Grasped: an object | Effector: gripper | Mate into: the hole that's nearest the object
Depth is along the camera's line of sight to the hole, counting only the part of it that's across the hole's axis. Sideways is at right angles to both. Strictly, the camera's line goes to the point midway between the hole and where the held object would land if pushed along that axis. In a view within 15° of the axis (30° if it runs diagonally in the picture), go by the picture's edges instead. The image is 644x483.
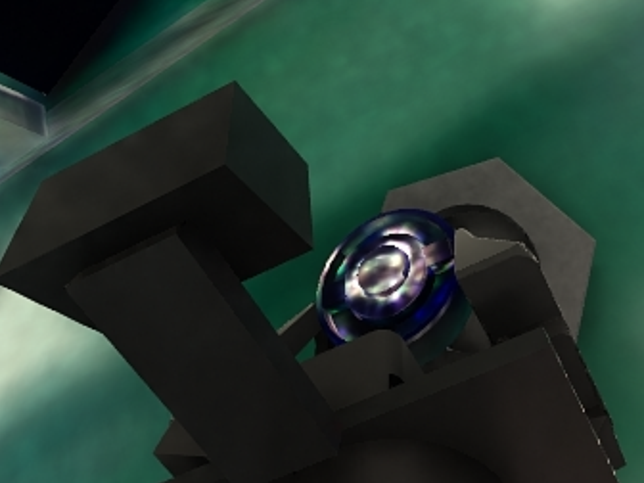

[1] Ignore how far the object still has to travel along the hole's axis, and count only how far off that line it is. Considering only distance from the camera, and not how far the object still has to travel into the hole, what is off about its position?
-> It is too far from the camera
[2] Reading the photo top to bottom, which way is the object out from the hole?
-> Toward the bottom
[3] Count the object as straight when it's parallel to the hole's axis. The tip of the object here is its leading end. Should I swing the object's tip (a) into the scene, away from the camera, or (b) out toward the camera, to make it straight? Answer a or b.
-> a
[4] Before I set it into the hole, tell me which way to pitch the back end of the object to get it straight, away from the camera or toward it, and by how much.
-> Toward the camera by 18°
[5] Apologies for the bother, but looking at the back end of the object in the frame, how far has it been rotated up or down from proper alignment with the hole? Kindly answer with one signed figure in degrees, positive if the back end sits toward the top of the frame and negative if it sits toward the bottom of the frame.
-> +14°
